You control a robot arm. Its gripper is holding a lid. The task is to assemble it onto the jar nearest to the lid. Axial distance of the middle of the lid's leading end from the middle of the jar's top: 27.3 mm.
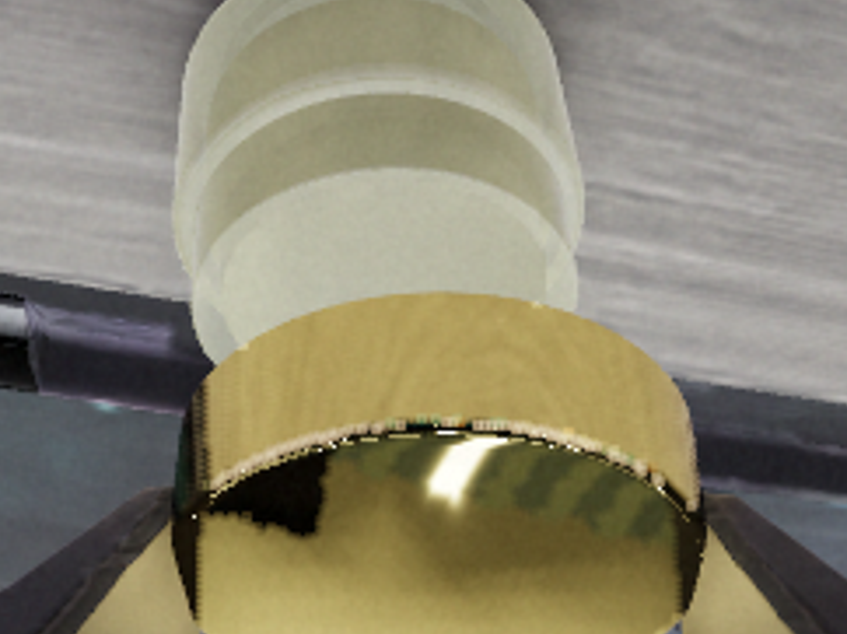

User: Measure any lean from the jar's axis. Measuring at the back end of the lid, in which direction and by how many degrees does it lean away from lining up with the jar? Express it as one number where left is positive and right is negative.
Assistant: +3.8°

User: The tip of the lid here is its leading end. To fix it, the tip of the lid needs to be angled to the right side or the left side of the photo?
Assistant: It needs to be angled to the left side.

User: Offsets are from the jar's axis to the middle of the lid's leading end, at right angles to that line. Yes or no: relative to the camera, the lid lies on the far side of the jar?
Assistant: No
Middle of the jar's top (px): (385, 310)
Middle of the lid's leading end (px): (436, 463)
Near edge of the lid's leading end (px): (425, 290)
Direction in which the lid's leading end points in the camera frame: [-0.01, -0.75, 0.66]
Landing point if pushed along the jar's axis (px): (418, 277)
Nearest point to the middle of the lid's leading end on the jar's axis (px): (399, 495)
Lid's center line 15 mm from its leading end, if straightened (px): (448, 584)
